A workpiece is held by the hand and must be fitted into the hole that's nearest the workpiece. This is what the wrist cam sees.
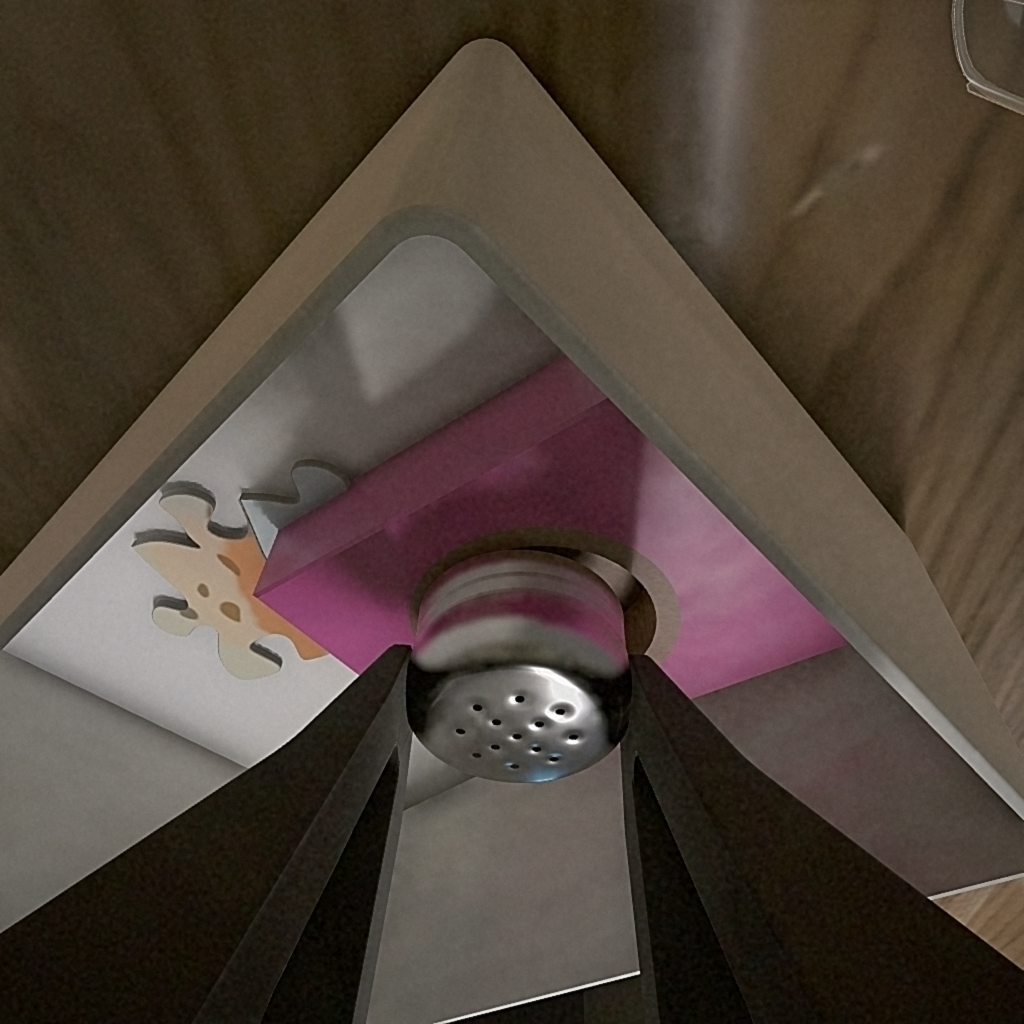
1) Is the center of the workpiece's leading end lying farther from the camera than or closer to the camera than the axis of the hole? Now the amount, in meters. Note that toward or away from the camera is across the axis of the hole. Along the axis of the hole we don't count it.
0.0020 m closer
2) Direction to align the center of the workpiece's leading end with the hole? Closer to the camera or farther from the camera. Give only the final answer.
Farther
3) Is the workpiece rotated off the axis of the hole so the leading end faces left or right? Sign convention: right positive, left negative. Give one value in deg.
-0.3
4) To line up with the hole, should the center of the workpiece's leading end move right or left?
Right
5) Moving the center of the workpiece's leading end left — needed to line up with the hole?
No
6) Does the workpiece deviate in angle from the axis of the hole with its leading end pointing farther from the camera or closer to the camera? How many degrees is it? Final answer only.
2.2 deg farther
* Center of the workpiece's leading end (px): (520, 625)
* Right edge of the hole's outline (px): (655, 629)
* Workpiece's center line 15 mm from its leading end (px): (518, 700)
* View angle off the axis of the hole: 49.6 deg
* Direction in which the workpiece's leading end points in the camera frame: [0.03, -0.62, 0.78]
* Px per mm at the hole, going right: 6.0
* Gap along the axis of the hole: 0.0015 m
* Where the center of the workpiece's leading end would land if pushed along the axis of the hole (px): (521, 618)
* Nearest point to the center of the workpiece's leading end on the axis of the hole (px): (544, 633)
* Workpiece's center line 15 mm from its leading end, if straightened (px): (518, 702)
